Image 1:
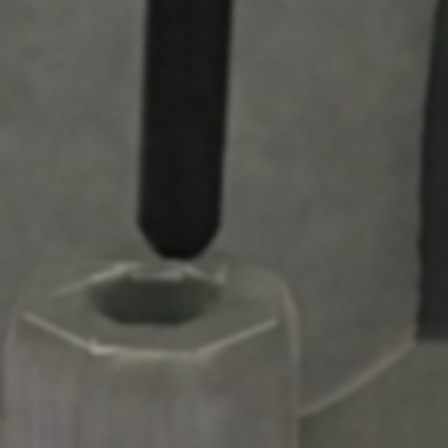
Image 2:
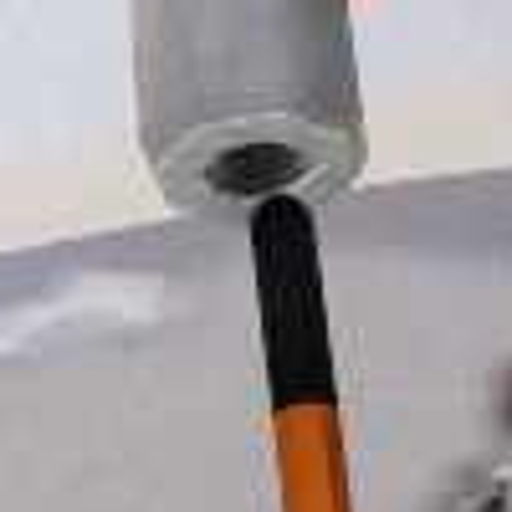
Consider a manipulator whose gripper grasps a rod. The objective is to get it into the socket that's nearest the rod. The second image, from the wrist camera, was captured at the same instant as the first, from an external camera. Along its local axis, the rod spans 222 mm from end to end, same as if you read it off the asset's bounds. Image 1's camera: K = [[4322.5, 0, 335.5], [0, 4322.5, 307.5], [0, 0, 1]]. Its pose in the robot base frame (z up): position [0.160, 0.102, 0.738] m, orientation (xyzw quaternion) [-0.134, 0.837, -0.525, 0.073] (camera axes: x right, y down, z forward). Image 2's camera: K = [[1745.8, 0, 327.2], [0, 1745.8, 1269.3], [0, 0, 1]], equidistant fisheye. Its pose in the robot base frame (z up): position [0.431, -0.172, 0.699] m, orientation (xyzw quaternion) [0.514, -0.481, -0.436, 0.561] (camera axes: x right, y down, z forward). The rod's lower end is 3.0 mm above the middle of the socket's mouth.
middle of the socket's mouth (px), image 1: [153, 294]
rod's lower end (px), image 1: [178, 253]
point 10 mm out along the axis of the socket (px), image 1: [153, 184]
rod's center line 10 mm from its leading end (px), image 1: [183, 142]
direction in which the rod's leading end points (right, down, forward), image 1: [-0.06, 0.90, 0.43]
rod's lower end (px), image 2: [278, 202]
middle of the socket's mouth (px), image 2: [258, 173]
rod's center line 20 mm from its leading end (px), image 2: [298, 355]
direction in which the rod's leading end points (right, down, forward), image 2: [-0.11, -0.99, -0.05]
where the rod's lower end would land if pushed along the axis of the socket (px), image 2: [276, 180]
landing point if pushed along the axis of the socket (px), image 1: [178, 286]

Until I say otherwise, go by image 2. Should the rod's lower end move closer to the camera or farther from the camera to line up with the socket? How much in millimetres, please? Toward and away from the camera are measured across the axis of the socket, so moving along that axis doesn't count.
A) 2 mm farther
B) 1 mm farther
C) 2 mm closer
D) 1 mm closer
C

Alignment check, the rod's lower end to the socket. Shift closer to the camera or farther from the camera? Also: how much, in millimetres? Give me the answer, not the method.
2 mm closer

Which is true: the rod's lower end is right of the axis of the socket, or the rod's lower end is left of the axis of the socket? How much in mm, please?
2 mm right

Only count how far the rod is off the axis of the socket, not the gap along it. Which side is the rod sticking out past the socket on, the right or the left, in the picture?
right

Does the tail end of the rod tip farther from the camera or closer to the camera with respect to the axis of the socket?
farther

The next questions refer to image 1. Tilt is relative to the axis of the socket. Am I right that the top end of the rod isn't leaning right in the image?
No

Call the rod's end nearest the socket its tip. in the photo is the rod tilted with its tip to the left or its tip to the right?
left
